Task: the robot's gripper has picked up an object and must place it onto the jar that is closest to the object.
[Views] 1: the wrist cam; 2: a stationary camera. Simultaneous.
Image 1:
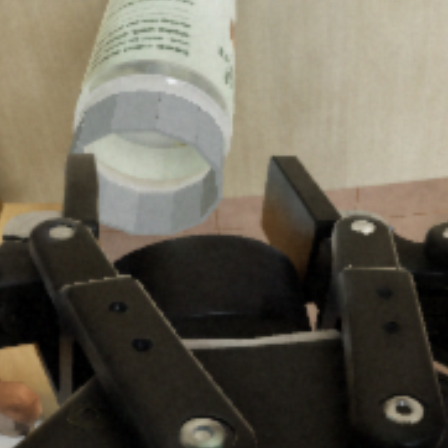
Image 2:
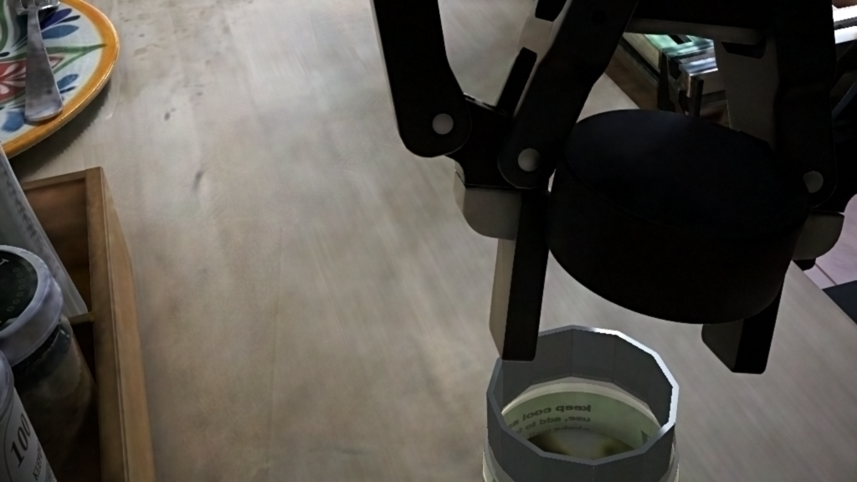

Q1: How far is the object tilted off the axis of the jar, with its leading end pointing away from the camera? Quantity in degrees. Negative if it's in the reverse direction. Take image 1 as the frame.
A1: +1
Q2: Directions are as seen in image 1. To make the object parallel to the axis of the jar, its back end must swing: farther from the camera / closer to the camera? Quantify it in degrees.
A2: 1 degree farther
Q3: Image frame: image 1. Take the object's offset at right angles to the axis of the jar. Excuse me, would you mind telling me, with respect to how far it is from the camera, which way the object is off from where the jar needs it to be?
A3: Too near the camera
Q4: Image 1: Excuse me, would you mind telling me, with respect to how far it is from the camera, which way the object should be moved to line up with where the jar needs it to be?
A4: Farther from the camera
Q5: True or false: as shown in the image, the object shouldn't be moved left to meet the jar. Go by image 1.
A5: False
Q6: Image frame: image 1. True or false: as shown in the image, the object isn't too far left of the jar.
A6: True
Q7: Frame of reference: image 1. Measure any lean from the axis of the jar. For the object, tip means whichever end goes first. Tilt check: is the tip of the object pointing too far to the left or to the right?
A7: left
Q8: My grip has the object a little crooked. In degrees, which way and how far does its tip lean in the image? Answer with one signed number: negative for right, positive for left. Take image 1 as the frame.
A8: 10°
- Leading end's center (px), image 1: (192, 300)
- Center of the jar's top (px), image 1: (143, 186)
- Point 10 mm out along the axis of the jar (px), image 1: (139, 214)
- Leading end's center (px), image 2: (660, 249)
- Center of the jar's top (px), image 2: (582, 389)
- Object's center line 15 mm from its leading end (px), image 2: (679, 188)
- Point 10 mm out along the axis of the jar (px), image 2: (584, 357)
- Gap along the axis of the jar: 36.4 mm
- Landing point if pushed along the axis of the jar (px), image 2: (646, 374)
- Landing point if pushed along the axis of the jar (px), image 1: (201, 185)
